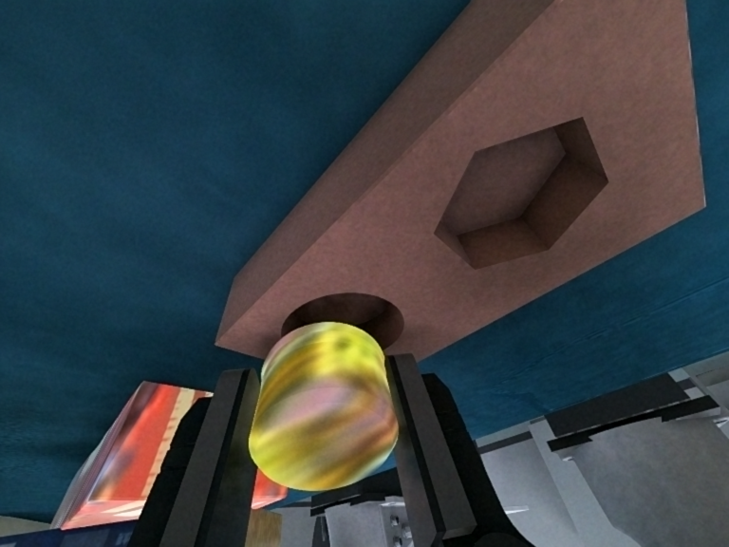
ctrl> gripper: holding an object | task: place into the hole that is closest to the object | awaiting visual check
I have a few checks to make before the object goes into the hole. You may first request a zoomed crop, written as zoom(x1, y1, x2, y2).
zoom(180, 280, 440, 540)
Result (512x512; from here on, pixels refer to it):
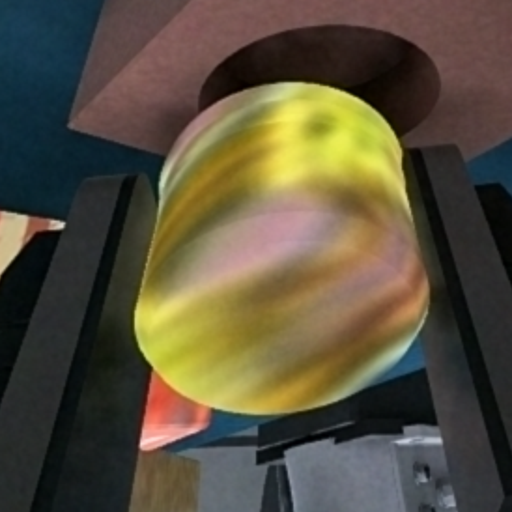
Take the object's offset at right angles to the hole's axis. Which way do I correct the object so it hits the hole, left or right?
right
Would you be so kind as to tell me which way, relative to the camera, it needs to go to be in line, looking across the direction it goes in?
Toward the camera
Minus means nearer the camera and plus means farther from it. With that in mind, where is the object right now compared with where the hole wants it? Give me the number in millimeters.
+5 mm
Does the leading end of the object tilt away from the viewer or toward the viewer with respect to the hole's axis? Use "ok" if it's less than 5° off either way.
Away
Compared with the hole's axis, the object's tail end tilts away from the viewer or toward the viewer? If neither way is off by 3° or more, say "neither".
Toward
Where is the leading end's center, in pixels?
(284, 178)
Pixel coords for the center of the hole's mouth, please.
(321, 103)
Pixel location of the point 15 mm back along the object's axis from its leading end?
(284, 266)
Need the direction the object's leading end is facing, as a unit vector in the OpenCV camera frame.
[-0.13, -0.41, 0.90]
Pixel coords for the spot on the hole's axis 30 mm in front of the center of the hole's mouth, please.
(335, 326)
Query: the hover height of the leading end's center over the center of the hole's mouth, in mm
9
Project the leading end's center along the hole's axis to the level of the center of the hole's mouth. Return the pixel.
(284, 125)
